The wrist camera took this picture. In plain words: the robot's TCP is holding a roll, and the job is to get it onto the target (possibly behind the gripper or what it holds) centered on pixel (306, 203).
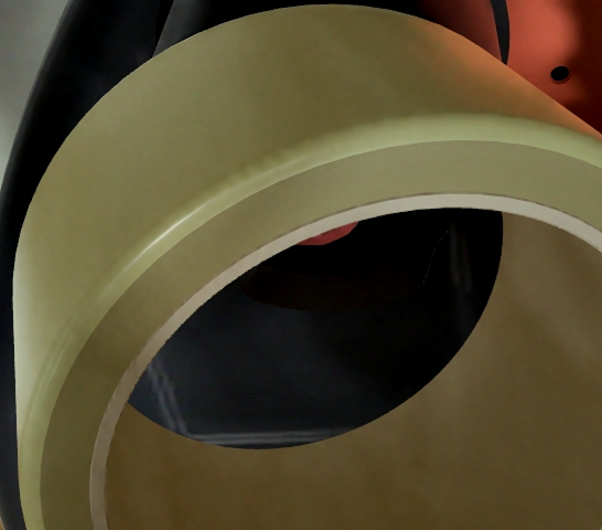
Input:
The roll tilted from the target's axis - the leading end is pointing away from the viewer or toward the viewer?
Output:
Away

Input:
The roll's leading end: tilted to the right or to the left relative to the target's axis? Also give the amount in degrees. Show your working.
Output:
Leading end at (295, 279)
30 mm back along its center line: (348, 381)
If it were straight, that would be at (281, 408)
The difference has a component of 63.5 px to the right
At about 6.67 px/mm, that's 63.5 / 6.67 = 9.5 mm
Its tail end leans asin(9.5 / 30) = 18° that way, so its leading end points to the left
Answer: Left, 18°

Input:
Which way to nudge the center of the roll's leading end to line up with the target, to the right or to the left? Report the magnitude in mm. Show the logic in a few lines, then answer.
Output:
Leading end at (295, 279), target at (306, 203)
Gap along the axis ≈ 22.8 mm
Pushed straight on, it lands at (304, 202)
Its miss has a component of 2.3 px to the left
Scale that way ≈ 5.2 px/mm
Offset = 2.3 / 5.2 = 0.4 mm
Answer: Right, 0.4 mm
